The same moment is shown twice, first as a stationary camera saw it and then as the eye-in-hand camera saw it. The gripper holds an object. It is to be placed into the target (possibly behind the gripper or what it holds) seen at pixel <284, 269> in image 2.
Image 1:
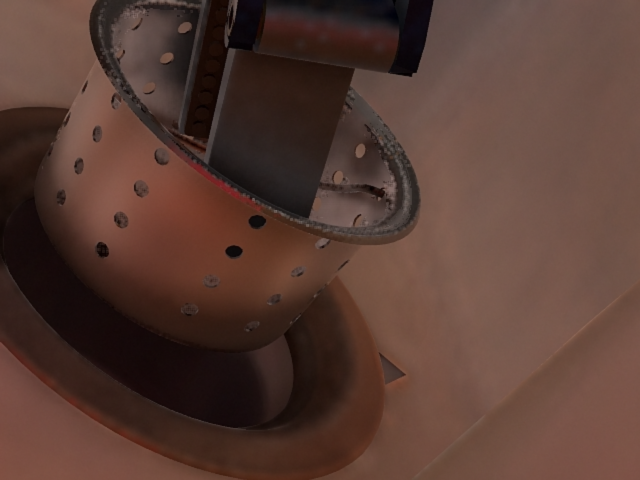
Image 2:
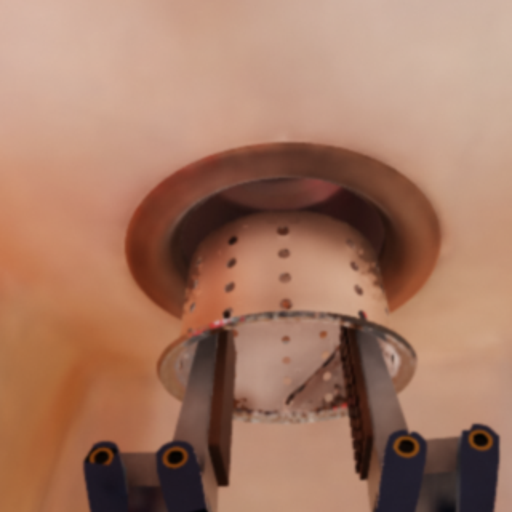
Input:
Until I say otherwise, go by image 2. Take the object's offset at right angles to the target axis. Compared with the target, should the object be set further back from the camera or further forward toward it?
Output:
Further back
